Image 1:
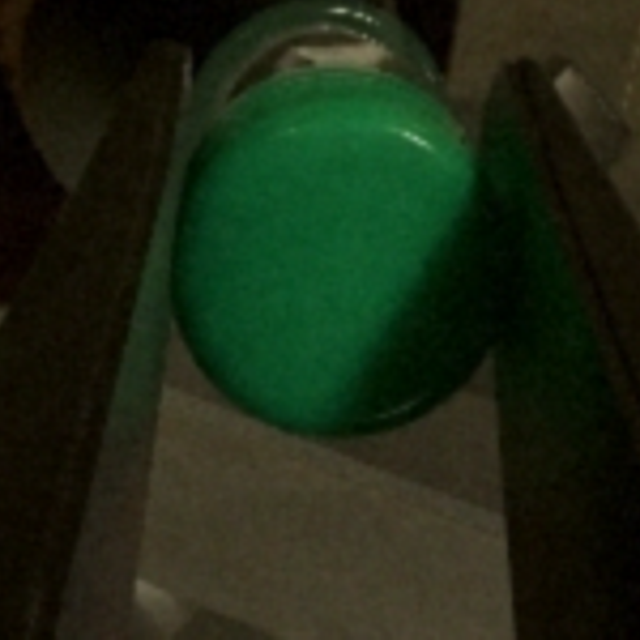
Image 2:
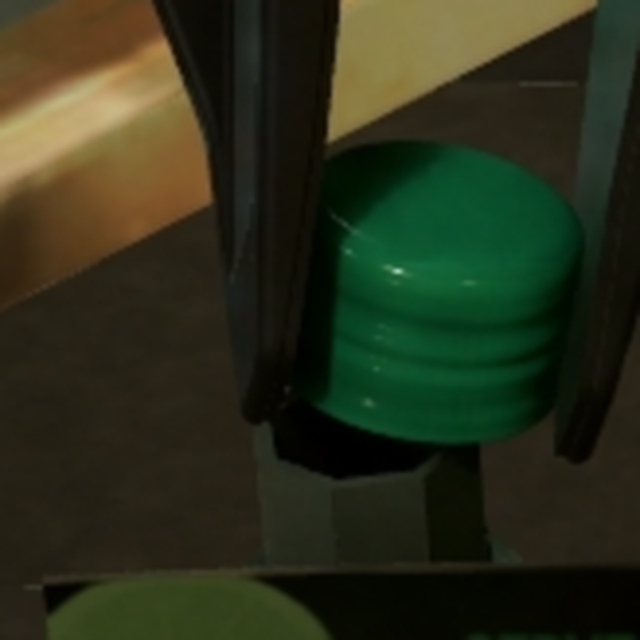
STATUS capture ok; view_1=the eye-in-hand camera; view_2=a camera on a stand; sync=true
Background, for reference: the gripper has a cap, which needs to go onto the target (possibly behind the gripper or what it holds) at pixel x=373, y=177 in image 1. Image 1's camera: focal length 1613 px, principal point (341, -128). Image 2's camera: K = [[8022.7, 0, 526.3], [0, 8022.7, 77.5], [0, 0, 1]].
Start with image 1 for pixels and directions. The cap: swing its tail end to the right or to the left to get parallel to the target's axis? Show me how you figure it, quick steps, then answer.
Leading end at (333, 218)
10 mm back along its center line: (338, 252)
If it were straight, that would be at (369, 250)
The difference has a component of 29.9 px to the left
At about 12.67 px/mm, that's 29.9 / 12.67 = 2.4 mm
Its tail end leans asin(2.4 / 10) = 14° that way, so its leading end points to the right
Answer: right
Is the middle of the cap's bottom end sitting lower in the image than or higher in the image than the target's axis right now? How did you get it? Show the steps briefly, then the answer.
Leading end at (333, 218), target at (373, 177)
Gap along the axis ≈ 3.9 mm
Pushed straight on, it lands at (320, 207)
Its miss has a component of 26.5 px toward the bottom of the picture
Scale that way ≈ 11.7 px/mm
Offset = 26.5 / 11.7 = 2.3 mm
Answer: lower
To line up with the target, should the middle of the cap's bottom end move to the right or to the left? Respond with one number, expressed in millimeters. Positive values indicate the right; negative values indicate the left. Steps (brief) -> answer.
Leading end at (333, 218), target at (373, 177)
Gap along the axis ≈ 3.9 mm
Pushed straight on, it lands at (320, 207)
Its miss has a component of 52.5 px to the left
Scale that way ≈ 11.36 px/mm
Offset = 52.5 / 11.36 = 4.6 mm
Answer: 4.6
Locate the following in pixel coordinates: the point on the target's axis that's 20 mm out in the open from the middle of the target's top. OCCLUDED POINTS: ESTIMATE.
(453, 237)
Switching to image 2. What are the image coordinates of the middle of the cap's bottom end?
(412, 369)
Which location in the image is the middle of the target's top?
(365, 427)
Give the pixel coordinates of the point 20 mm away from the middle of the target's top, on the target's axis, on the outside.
(348, 226)
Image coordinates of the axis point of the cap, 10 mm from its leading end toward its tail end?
(432, 269)
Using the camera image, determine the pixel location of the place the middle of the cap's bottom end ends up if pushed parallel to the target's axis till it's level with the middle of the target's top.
(415, 408)
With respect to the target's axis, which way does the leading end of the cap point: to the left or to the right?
left
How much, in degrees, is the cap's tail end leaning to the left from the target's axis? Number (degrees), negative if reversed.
-14
